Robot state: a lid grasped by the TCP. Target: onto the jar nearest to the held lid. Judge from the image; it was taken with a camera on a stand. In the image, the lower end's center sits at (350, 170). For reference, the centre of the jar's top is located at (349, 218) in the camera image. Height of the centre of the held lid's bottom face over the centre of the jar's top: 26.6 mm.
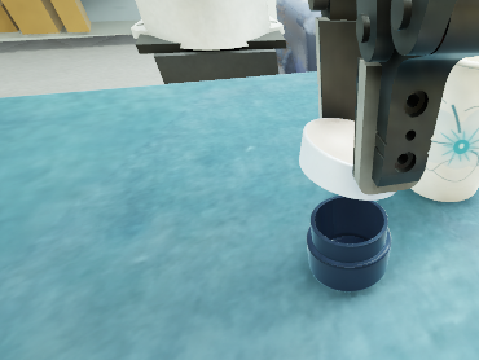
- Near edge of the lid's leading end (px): (350, 198)
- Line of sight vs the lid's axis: 63°
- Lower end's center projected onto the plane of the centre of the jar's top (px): (349, 220)
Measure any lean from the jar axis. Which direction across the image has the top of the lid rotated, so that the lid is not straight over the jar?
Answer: Right
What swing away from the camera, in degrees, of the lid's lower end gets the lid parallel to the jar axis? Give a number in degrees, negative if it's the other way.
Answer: 5
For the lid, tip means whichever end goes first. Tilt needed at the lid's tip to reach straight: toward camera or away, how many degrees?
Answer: Away, 5°
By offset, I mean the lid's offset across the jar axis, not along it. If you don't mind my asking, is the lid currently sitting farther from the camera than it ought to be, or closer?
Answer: closer
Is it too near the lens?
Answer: Yes
